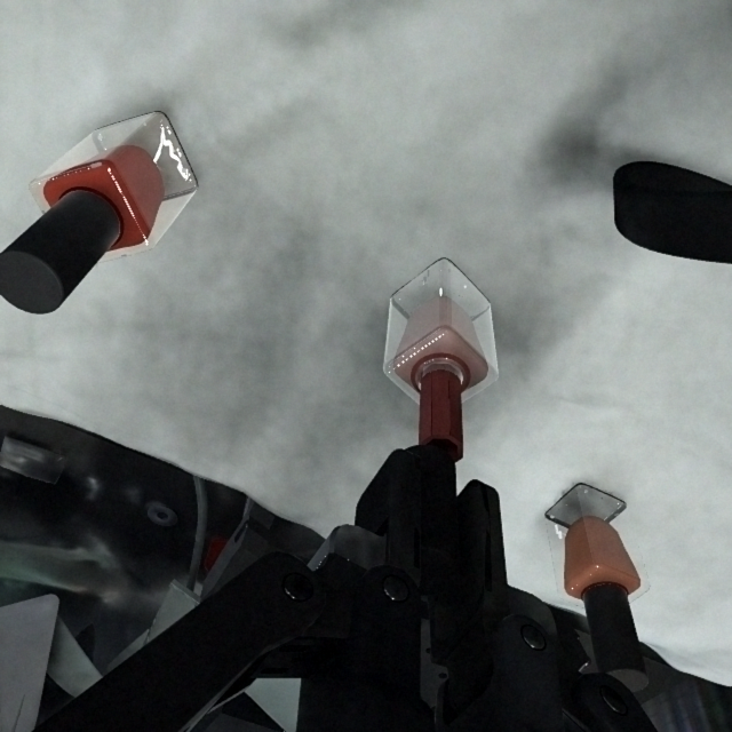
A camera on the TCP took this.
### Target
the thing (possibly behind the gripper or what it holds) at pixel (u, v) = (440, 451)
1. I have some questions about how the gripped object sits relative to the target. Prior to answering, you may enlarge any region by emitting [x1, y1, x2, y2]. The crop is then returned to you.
[340, 420, 550, 630]
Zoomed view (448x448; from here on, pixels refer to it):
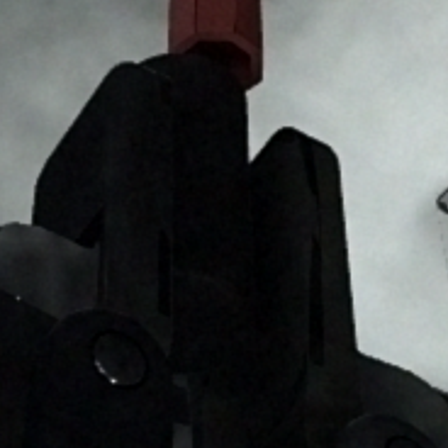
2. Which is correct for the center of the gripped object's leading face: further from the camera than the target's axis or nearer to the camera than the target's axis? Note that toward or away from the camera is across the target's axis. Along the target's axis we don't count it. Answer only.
further
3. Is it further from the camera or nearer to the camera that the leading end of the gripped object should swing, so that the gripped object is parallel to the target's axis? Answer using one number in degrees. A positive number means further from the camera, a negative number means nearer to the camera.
-4
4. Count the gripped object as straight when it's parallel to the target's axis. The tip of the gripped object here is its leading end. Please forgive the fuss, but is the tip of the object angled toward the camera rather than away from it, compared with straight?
No
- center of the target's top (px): [215, 66]
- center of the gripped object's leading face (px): [180, 102]
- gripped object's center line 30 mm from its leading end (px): [176, 291]
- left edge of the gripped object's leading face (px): [113, 100]
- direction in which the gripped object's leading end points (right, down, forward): [0.09, -0.55, 0.83]
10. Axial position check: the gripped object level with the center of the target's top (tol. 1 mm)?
no
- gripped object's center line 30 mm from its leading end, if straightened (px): [175, 304]
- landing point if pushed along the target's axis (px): [180, 83]
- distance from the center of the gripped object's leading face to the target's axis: 5.4 mm
